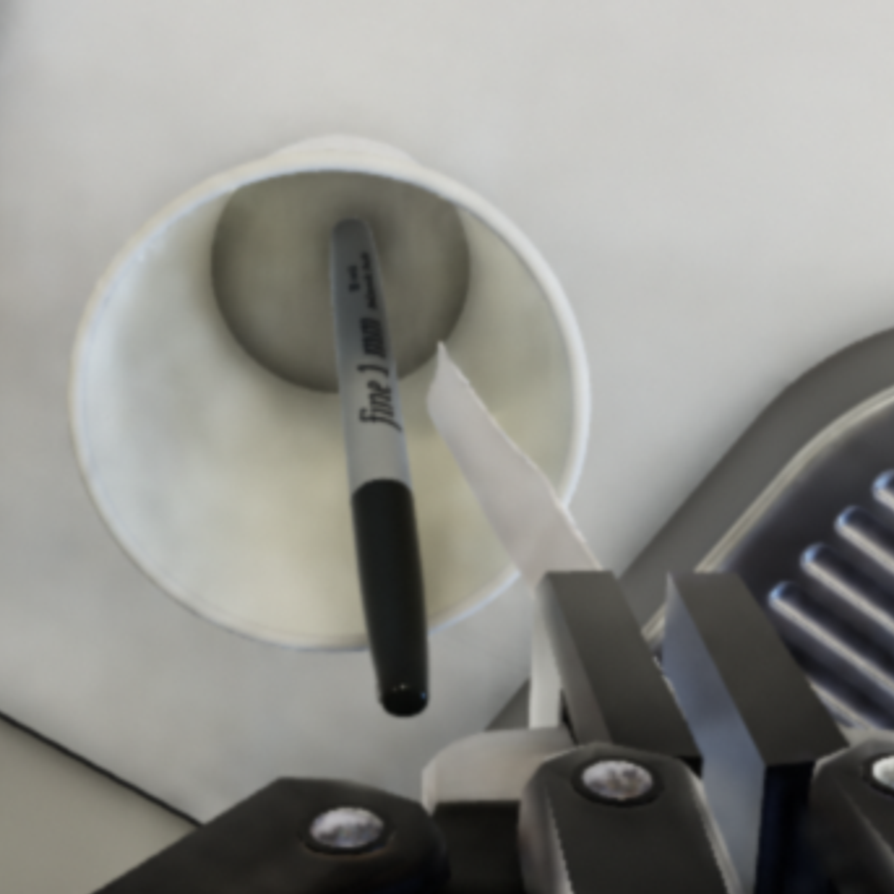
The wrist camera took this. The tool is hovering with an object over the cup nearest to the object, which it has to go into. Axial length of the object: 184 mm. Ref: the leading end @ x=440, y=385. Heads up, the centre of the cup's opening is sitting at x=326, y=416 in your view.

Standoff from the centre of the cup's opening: 0.9 mm
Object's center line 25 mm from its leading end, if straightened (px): x=445, y=429
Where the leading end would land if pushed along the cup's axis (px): x=440, y=384
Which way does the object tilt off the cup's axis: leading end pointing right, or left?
Left
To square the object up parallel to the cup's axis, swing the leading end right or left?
Right
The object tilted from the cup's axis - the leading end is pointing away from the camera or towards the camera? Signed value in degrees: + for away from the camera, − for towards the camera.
6
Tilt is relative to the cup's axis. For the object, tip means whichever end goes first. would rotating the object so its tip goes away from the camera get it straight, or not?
no
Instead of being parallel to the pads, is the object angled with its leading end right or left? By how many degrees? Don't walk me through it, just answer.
1° left
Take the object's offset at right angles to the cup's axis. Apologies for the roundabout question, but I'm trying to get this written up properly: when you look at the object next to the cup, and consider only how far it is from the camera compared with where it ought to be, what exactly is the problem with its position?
It's too close to the camera
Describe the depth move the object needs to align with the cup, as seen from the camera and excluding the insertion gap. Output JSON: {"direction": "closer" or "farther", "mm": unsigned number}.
{"direction": "farther", "mm": 5.4}
